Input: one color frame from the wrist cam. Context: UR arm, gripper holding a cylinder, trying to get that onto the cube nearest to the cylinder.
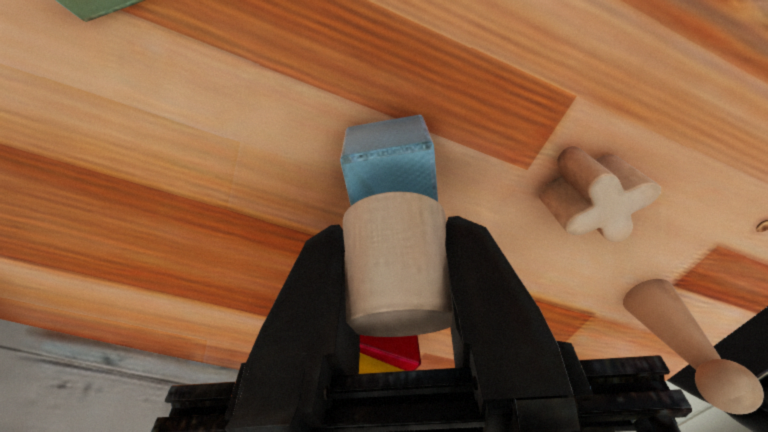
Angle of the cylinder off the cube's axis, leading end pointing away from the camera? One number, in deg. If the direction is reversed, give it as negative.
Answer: -27
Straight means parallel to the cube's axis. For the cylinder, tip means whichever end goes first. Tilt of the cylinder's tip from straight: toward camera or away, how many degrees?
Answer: Toward, 27°
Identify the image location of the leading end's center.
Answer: (393,218)
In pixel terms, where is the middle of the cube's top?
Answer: (393,195)
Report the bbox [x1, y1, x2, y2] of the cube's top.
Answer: [338, 143, 441, 239]
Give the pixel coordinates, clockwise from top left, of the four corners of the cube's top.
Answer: (338,159), (433,143), (441,226), (358,239)
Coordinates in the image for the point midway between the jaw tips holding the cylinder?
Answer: (397,250)
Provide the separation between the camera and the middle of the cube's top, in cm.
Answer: 11.5 cm
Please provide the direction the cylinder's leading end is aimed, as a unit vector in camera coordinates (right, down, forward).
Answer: [-0.05, -0.87, 0.49]
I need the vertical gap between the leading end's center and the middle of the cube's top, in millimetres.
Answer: 14.2 mm
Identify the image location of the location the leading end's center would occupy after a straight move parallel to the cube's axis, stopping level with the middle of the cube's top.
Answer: (391,194)
